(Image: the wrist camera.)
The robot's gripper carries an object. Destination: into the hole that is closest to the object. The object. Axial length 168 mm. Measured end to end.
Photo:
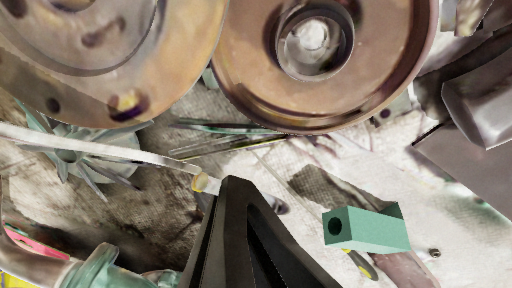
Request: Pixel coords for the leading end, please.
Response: [288, 210]
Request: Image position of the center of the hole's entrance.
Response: [334, 226]
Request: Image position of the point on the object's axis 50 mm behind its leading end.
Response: [205, 184]
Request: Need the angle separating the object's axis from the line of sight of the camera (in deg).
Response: 45.5°
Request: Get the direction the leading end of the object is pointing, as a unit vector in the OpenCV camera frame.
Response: [0.76, 0.34, 0.56]
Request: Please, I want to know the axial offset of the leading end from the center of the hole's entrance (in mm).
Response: 35 mm
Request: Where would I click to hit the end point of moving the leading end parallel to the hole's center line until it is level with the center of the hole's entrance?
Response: [335, 220]
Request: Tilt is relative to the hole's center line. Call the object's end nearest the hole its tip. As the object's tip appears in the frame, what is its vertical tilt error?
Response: Tip tilted down
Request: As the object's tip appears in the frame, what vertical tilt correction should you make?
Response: Tip tilted up
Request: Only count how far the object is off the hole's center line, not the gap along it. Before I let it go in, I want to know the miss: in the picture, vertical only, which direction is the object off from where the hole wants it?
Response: Up
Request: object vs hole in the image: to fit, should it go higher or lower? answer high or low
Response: low
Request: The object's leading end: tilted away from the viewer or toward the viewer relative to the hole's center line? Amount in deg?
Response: Away, 5.5°
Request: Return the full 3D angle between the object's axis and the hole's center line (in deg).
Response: 6.4°
